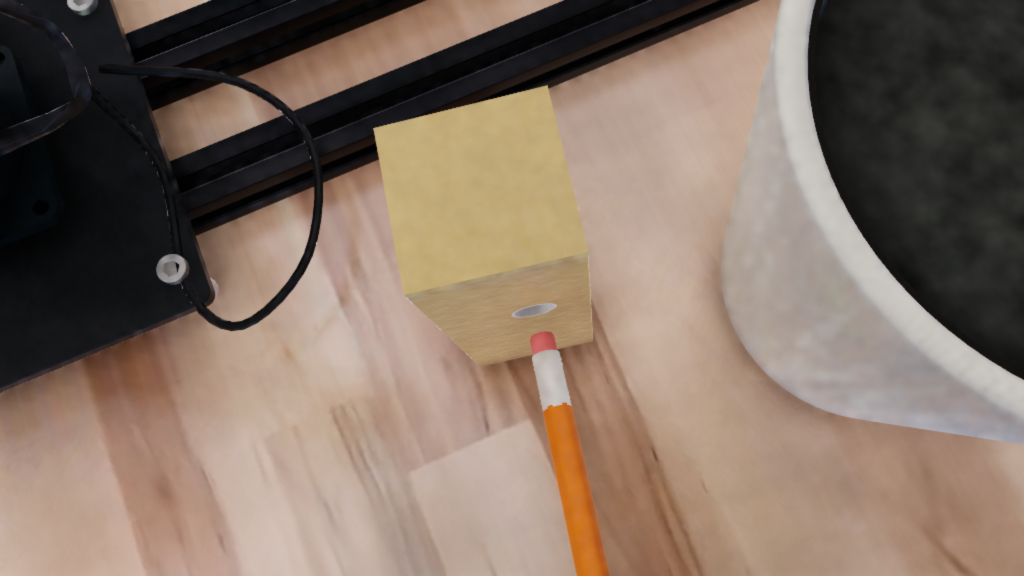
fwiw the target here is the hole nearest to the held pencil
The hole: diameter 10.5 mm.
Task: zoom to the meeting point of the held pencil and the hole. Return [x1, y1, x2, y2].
[390, 280, 620, 510]
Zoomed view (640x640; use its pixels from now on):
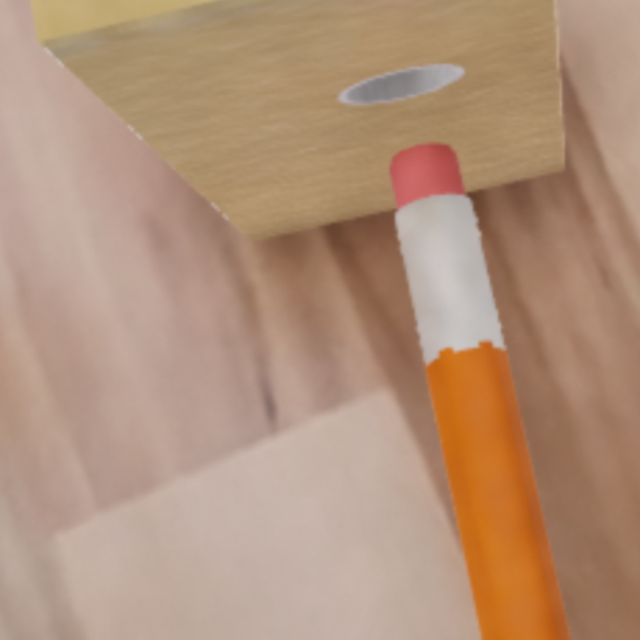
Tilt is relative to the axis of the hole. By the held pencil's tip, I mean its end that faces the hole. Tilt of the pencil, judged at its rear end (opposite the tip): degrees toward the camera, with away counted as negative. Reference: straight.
10°
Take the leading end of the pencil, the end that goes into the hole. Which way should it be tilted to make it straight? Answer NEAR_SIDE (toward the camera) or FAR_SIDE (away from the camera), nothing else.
NEAR_SIDE
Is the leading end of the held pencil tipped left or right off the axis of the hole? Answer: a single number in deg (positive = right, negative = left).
0
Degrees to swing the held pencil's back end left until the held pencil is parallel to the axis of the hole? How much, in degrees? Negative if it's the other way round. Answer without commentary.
0
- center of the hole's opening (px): [401, 85]
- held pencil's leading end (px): [420, 152]
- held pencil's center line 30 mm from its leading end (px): [491, 479]
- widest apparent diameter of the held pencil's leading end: 69 px
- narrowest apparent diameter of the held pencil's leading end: 24 px
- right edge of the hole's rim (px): [458, 72]
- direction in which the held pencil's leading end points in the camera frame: [-0.18, -0.89, 0.41]
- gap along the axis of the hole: 7 mm
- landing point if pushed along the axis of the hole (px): [405, 83]
